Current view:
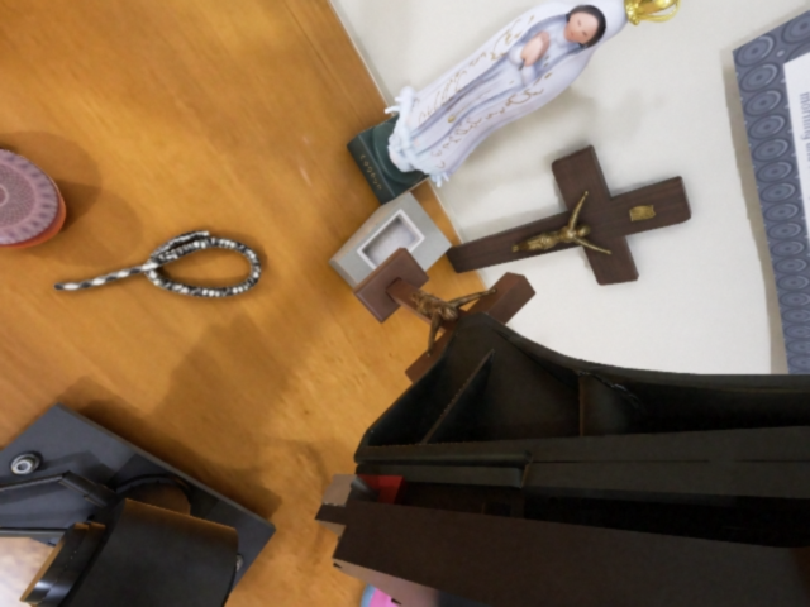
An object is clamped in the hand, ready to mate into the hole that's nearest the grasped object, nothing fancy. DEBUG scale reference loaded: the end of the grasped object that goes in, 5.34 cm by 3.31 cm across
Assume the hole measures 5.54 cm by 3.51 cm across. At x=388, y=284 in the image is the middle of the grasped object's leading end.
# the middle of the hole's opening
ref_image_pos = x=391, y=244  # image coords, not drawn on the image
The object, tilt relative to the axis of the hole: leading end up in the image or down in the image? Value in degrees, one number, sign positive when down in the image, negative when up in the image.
1
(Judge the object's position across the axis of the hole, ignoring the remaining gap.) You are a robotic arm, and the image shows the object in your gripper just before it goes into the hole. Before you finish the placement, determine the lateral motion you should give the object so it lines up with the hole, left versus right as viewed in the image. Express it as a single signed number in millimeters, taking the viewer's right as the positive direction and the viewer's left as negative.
+25.3 mm
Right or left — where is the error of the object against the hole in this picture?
Left
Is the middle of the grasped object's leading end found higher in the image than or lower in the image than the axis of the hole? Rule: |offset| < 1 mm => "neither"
lower
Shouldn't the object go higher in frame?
Yes
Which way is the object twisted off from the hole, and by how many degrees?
Clockwise, 2°
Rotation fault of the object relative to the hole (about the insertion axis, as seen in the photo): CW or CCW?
CW
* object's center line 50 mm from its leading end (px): x=408, y=293
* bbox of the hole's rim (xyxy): [360, 212, 421, 275]
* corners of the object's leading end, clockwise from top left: x=350, y=291, x=400, y=246, x=424, y=277, x=377, y=321
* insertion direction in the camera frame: [-0.30, -0.19, 0.93]
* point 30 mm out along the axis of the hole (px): x=400, y=245
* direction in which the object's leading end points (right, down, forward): [-0.31, -0.18, 0.93]
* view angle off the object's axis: 17°
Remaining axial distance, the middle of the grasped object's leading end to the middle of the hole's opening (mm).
Unclear at this size: about 73 to 110 mm. A closer look would settle it.
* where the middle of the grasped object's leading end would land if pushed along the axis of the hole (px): x=368, y=272
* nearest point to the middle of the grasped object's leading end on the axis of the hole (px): x=418, y=247
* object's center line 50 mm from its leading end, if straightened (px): x=408, y=294
